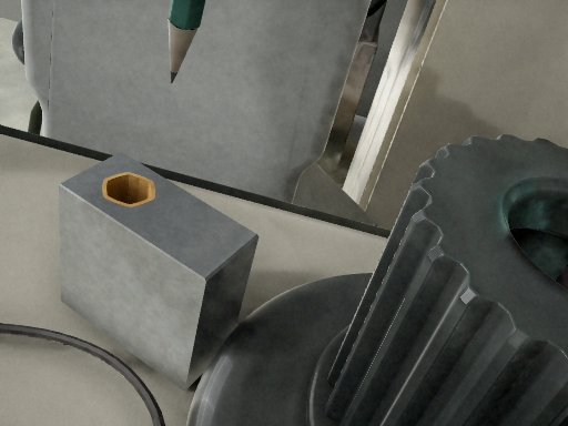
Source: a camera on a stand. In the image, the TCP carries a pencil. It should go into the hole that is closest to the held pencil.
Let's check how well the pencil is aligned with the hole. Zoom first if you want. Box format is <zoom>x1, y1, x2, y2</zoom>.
<zoom>30, 0, 310, 280</zoom>
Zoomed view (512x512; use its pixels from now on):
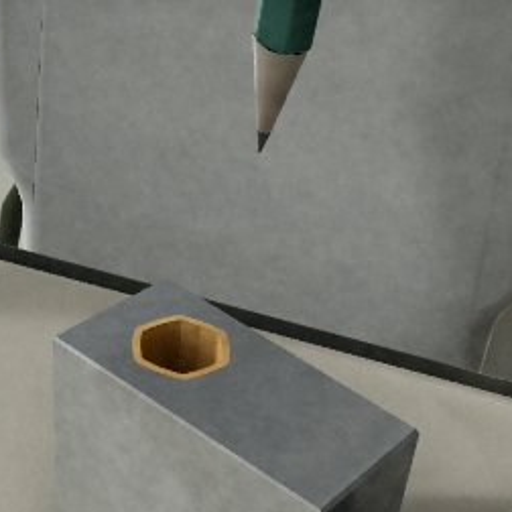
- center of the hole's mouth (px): [181, 346]
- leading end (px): [259, 152]
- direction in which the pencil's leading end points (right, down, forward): [-0.29, 0.61, 0.74]
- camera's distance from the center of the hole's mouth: 17.1 cm
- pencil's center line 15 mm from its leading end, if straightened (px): [271, 44]
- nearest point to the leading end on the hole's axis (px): [195, 152]
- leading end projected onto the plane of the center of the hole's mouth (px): [238, 342]

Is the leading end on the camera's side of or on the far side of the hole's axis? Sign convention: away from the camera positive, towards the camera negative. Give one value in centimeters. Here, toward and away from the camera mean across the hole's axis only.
0.22

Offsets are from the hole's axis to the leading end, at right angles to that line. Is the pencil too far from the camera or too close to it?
Too far from the camera, by 2.2 mm.

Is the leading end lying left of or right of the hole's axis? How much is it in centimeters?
0.81 cm right

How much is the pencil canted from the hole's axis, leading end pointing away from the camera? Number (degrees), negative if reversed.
11

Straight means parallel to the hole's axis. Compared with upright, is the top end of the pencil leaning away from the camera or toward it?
toward

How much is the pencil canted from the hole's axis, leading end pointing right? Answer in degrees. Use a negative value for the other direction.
-3

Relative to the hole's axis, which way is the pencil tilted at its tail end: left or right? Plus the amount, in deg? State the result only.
3° right
